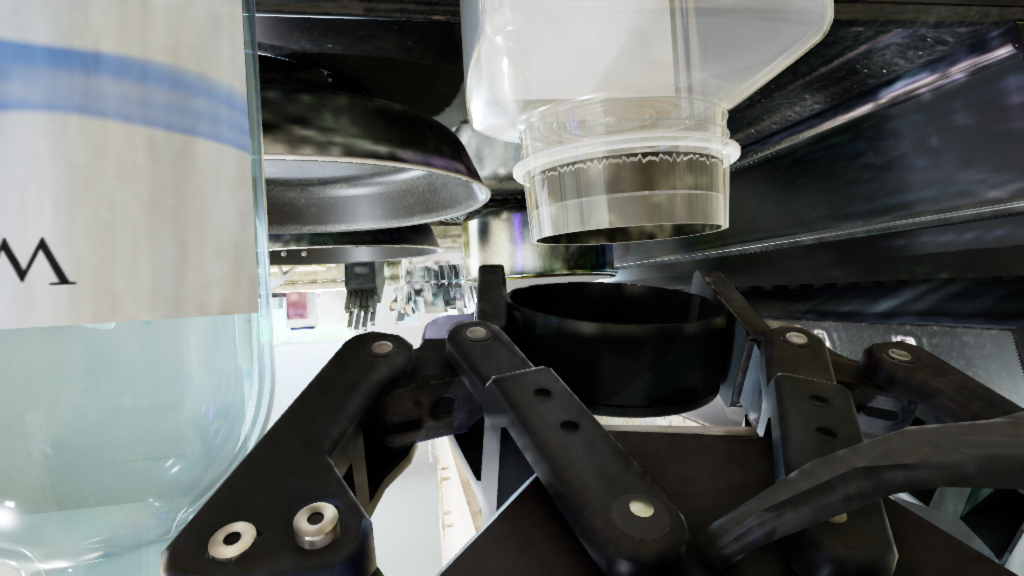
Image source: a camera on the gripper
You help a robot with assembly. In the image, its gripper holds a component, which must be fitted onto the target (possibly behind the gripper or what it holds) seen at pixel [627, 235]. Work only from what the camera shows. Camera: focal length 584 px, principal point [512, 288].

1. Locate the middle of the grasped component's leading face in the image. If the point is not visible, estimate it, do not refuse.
[611, 299]
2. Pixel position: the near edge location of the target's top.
[628, 225]
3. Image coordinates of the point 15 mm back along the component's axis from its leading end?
[608, 357]
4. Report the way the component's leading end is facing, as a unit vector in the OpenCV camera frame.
[0.03, -0.98, -0.18]
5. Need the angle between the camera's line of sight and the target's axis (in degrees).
85.1
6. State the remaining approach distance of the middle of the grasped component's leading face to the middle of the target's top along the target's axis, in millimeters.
16.0 mm
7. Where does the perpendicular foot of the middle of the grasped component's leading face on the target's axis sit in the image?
[630, 298]
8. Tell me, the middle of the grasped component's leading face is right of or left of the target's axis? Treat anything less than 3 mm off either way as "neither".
Left
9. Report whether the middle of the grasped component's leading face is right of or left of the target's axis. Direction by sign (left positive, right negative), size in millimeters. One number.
4.7
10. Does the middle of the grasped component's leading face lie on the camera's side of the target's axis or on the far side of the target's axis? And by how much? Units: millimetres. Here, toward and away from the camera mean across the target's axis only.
Hard to tell from this view: somewhere between 9.0 mm to the camera's side and 4.0 mm to the far side. I'd look again from closer, or from another side.
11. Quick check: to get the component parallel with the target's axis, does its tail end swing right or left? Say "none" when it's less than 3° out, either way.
Right
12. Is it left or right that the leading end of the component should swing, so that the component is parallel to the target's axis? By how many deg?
7.0° left
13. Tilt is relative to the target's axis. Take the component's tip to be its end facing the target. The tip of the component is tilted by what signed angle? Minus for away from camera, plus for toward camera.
+9.7°
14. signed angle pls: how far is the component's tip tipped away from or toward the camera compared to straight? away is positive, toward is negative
-9.7°
